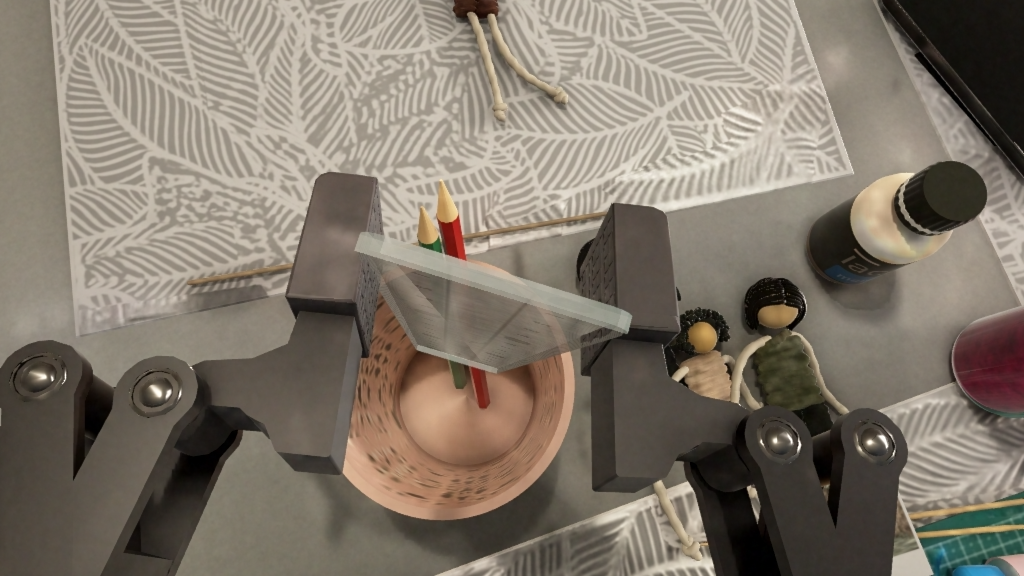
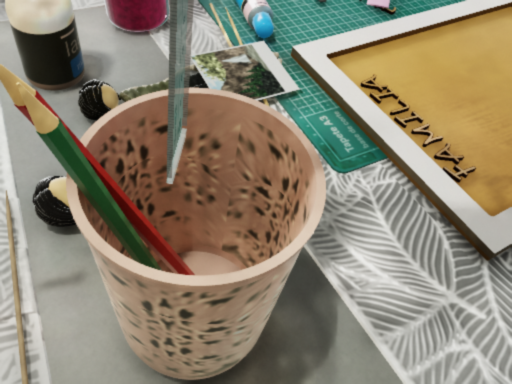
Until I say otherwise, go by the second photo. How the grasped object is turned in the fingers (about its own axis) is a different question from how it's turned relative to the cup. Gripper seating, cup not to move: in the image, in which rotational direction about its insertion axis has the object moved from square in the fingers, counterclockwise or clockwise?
Clockwise

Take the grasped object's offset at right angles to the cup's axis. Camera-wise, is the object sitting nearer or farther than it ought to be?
farther

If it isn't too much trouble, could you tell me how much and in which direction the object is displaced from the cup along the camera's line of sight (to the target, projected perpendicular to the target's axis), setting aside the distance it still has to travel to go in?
3.4 mm away from the camera

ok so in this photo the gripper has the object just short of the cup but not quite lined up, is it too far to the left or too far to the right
too far to the left

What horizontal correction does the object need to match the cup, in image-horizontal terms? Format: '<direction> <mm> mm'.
right 8.7 mm

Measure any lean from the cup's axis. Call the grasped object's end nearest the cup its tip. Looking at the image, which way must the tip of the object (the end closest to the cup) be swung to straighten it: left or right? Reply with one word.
right

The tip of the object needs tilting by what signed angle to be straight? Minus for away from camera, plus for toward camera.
-6.4°

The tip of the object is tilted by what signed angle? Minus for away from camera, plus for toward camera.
+6.4°
